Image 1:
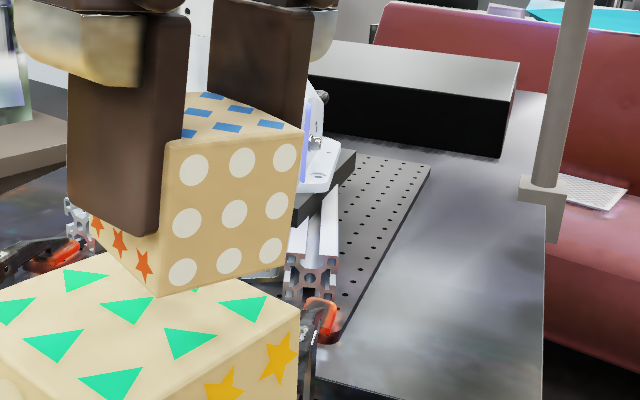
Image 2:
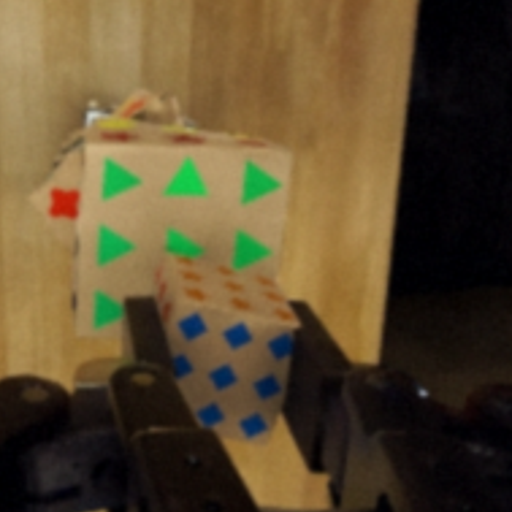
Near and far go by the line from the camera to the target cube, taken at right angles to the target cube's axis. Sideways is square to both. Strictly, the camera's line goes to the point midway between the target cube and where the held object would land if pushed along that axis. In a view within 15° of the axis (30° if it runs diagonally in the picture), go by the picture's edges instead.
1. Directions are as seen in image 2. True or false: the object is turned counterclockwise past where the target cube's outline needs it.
False
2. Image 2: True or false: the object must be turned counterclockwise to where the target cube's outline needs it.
True
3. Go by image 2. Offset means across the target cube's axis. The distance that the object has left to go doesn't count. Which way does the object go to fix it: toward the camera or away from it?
Toward the camera, 14 mm.
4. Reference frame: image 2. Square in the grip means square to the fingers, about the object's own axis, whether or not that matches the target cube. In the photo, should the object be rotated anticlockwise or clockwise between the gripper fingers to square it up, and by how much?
It should be rotated 13° anticlockwise between the fingers.
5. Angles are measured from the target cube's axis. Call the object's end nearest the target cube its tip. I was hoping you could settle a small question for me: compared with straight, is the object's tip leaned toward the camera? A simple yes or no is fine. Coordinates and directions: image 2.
Yes
